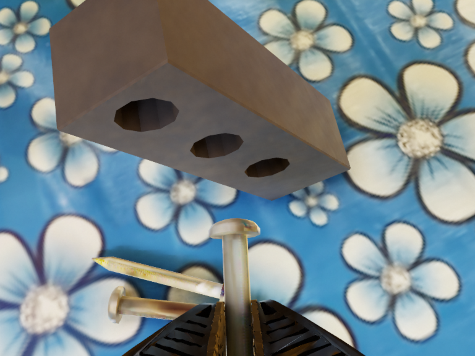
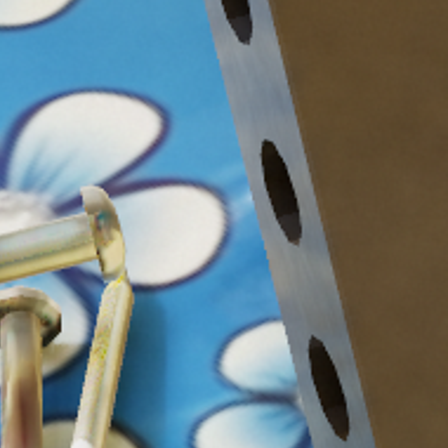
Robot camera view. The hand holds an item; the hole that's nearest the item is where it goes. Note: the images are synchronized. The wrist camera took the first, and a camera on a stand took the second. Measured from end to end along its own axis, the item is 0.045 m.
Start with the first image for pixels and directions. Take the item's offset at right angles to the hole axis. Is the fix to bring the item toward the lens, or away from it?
Away from the lens, 2 mm.
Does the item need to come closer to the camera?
No.
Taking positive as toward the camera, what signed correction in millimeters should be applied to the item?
-2 mm
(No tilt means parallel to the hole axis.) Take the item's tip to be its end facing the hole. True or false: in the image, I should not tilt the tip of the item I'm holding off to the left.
False
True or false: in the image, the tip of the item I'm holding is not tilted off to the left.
True
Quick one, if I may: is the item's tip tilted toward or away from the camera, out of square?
Toward
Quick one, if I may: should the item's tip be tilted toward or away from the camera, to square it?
Away
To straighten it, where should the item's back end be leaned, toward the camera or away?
It should be leaned toward the camera.
